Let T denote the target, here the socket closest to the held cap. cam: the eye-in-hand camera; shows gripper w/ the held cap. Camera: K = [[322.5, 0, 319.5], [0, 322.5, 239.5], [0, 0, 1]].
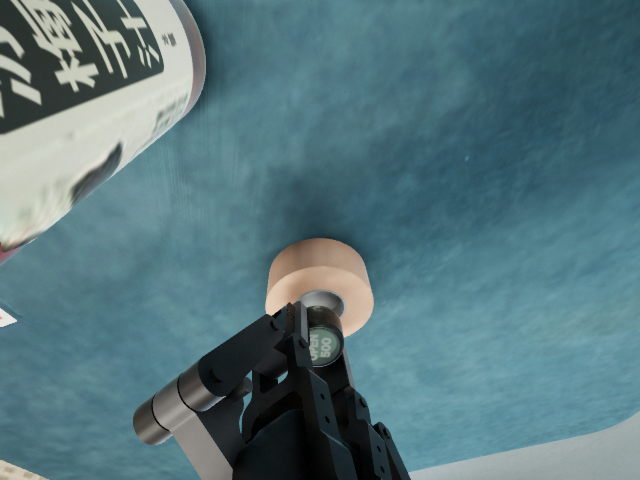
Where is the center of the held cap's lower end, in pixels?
(316, 326)

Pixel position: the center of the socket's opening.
(320, 308)

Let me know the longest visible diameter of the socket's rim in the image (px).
48

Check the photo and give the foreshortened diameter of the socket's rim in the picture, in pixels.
34

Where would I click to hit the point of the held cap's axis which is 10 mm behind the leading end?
(317, 336)

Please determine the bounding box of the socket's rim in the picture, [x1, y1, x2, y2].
[295, 291, 344, 325]

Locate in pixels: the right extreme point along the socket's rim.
(344, 307)

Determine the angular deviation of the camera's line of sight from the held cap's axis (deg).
34.5

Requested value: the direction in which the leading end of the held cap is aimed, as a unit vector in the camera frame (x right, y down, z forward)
[-0.06, -0.33, 0.94]

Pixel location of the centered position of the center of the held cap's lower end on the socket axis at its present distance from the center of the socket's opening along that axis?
(321, 328)

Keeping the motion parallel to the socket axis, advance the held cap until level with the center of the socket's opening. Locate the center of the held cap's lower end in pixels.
(315, 306)

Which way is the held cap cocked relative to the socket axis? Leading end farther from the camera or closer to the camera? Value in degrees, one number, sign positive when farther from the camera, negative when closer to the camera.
15.4

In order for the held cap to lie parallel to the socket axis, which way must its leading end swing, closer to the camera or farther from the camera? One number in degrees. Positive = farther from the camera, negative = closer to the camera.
-15.4

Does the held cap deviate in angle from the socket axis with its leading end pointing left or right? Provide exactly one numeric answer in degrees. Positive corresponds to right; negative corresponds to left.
-1.0

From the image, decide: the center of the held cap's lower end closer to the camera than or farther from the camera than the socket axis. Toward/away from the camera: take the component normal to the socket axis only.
closer

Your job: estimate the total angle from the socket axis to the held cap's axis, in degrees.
15.5
